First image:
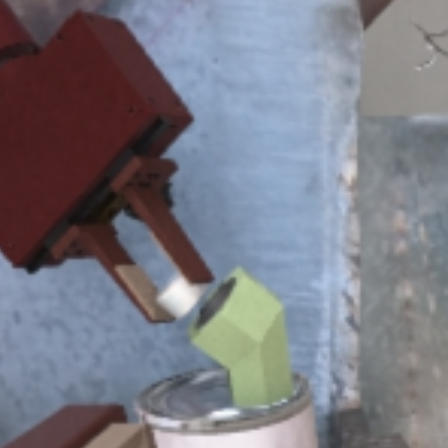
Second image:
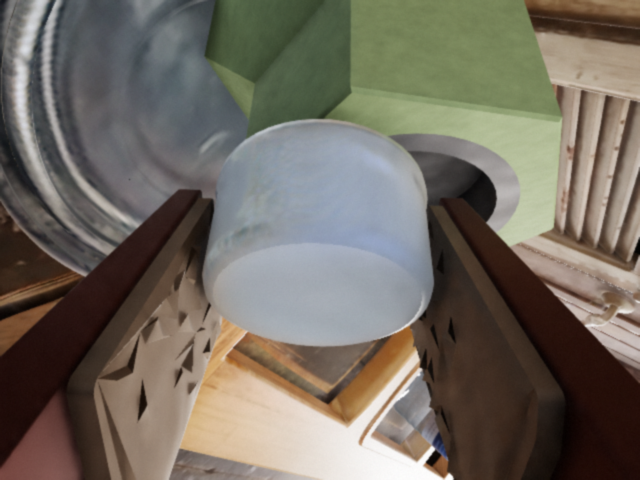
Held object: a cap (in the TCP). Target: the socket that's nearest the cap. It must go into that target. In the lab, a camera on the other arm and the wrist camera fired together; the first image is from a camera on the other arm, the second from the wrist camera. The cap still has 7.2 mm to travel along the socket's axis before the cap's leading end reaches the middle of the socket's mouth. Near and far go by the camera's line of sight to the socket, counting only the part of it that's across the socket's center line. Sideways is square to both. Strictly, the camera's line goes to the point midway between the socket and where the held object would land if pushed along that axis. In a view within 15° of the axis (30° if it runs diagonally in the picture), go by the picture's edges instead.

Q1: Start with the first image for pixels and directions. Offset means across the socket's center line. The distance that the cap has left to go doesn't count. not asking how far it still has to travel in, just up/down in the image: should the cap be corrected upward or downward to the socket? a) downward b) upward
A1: b
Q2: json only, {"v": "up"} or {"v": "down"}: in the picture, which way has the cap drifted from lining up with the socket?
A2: {"v": "down"}
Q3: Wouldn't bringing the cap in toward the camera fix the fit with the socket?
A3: Yes
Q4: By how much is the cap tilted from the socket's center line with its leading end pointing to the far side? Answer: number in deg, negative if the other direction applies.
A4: -5.1
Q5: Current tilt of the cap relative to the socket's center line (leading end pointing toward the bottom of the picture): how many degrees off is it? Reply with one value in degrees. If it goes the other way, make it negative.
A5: 3.0
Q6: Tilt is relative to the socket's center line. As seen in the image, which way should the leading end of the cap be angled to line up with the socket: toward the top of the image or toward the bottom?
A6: top
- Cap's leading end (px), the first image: (193, 301)
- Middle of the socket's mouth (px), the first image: (215, 303)
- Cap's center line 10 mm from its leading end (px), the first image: (180, 290)
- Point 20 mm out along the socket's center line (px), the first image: (188, 282)
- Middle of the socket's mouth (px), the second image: (401, 212)
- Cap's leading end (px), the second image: (321, 202)
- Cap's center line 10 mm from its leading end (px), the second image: (319, 256)
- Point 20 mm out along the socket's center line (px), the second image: (408, 315)
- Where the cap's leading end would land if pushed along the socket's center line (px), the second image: (322, 165)
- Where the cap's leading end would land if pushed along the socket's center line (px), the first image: (203, 308)
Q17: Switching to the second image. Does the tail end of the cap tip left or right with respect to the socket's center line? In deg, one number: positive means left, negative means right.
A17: -0.8
